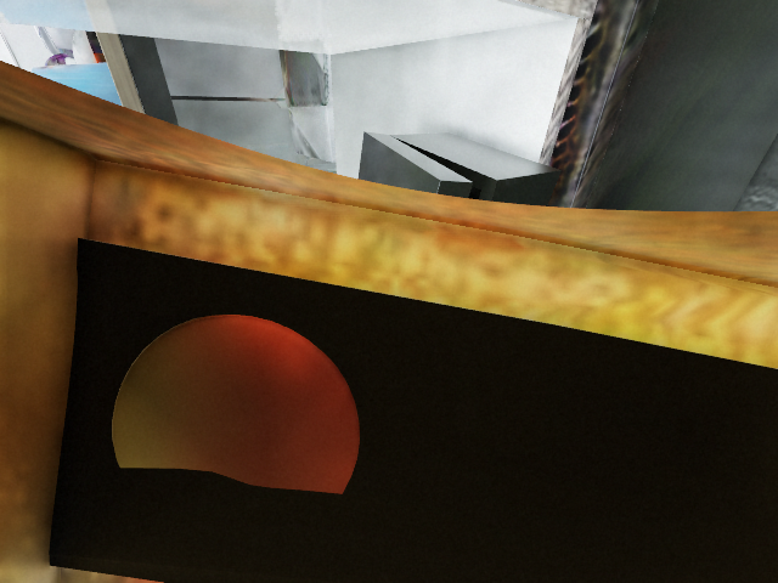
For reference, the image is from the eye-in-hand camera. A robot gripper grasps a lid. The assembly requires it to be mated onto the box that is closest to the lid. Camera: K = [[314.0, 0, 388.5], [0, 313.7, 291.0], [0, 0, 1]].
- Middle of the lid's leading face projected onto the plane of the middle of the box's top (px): [420, 227]

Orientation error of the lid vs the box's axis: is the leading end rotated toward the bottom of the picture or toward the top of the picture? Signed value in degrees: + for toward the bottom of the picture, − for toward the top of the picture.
10

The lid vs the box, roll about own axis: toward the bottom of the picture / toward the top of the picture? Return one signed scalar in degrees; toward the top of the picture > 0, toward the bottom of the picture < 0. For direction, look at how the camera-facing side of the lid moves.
0
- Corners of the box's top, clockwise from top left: [388, 134], [498, 179], [454, 325], [378, 256]

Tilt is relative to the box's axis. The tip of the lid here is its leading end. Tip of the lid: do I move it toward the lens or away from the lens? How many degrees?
Away from the lens, 5°
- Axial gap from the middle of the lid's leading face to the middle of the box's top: 13 mm
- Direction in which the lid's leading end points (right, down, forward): [0.89, -0.11, 0.44]

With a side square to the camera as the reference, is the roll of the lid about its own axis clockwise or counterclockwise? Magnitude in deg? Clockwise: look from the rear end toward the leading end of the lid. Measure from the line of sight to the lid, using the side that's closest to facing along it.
Clockwise, 27°
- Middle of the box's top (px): [421, 229]
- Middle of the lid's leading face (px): [405, 231]
